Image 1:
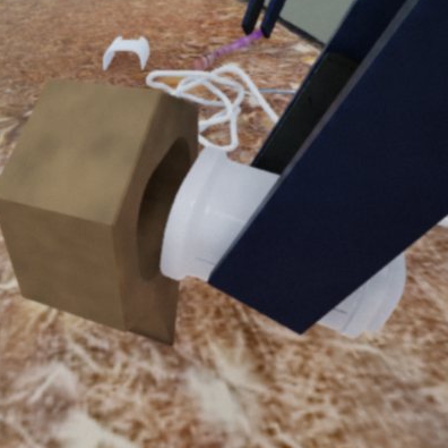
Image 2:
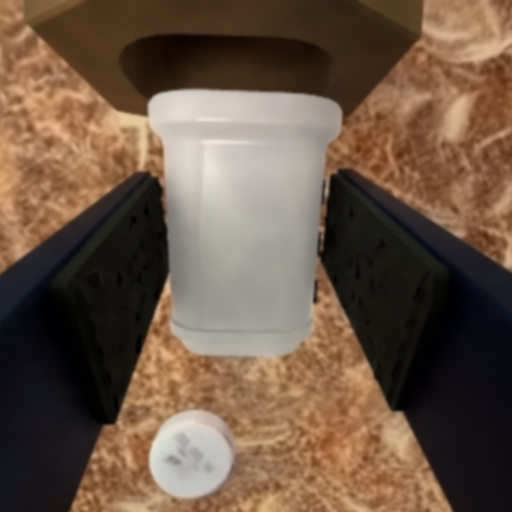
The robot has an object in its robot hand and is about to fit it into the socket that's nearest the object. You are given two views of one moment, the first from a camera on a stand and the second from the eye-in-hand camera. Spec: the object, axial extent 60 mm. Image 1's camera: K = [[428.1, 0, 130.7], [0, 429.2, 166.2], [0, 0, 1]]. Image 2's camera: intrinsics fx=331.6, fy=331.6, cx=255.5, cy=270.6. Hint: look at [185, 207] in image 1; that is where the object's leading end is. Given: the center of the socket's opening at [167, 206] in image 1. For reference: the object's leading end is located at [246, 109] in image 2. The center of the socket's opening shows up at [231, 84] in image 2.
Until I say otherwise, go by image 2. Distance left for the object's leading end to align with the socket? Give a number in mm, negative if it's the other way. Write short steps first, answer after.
Leading end at [246, 109], socket at [231, 84]
Gap along the axis ≈ 5.0 mm
Pushed straight in, it lands at [246, 87]
Its miss has a component of 14.9 px right
Scale that way ≈ 4.27 px/mm
Offset = 14.9 / 4.27 = 3.5 mm
So: 3.5

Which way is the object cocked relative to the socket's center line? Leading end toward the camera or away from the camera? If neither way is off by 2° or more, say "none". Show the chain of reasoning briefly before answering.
If it were straight, the object would be seen about 70° from end-on
It's seen about 79° from end-on
Its rear end leans 79 - 70 = 9° away from the camera, so its leading end points toward the camera
So: Toward

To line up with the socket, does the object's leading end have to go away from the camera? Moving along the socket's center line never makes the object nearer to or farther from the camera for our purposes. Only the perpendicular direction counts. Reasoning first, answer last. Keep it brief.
Image 2: leading end at [246, 109], socket at [231, 84]
Image 1: leading end at [185, 207], socket at [167, 206]
Let g be the gap along the axis, d the offset away from image 2's camera, and s the offset to the right in image 2
s ≈ 3.5 mm
In image 2 it looks 5.2 mm out along the axis: 0.92 g + 0.39 d - 0.01 s = 5.2
In image 1 it looks -1.0 mm across the axis (down is positive): 0.78 d - 0.63 s = -1.0
Solving: g = 5.0 mm, d = 1.5 mm
So: No

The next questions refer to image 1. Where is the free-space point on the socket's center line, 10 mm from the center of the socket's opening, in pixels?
[197, 213]

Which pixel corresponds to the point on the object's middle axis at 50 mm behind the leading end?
[352, 263]

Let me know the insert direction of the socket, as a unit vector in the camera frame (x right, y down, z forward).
[-0.91, -0.16, 0.39]

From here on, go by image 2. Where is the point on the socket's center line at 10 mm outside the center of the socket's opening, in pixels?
[231, 129]

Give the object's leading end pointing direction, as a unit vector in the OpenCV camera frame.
[0.03, -0.97, -0.26]

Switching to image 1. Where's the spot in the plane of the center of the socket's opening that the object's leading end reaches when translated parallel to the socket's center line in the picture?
[171, 204]
